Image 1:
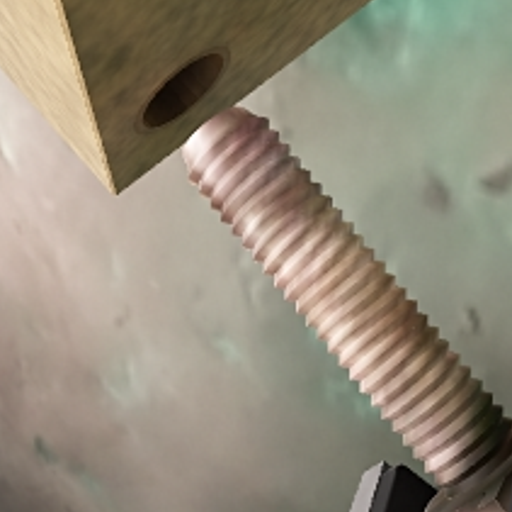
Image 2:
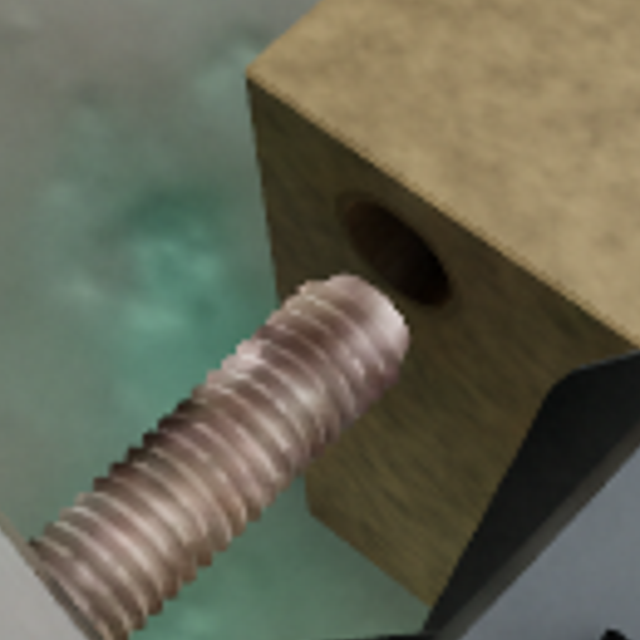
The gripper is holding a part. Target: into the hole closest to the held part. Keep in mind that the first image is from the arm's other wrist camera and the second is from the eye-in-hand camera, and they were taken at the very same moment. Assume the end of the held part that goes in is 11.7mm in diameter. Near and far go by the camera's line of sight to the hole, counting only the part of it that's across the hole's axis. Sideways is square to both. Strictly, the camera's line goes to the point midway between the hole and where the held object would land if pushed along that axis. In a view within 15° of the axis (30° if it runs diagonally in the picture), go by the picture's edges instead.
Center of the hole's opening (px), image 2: (397, 254)
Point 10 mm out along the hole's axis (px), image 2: (321, 328)
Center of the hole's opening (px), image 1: (183, 91)
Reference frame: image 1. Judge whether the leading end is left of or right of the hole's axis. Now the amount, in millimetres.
0.5 mm left
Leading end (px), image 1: (213, 132)
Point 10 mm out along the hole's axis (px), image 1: (239, 154)
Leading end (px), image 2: (370, 314)
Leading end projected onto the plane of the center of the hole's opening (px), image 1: (174, 88)
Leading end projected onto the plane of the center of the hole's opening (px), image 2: (421, 263)
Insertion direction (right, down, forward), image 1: [-0.67, -0.75, -0.02]
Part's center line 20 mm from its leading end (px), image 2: (212, 465)
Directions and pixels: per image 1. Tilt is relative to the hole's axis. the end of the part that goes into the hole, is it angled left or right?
right
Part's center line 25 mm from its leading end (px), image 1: (350, 299)
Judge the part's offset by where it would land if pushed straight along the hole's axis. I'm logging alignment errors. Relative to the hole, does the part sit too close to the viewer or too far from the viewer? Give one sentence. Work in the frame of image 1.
It sits too close to the viewer.
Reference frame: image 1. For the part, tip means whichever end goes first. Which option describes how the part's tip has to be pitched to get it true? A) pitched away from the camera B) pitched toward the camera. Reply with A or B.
B
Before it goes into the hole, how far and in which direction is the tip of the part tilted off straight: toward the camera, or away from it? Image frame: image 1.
2° away from the camera
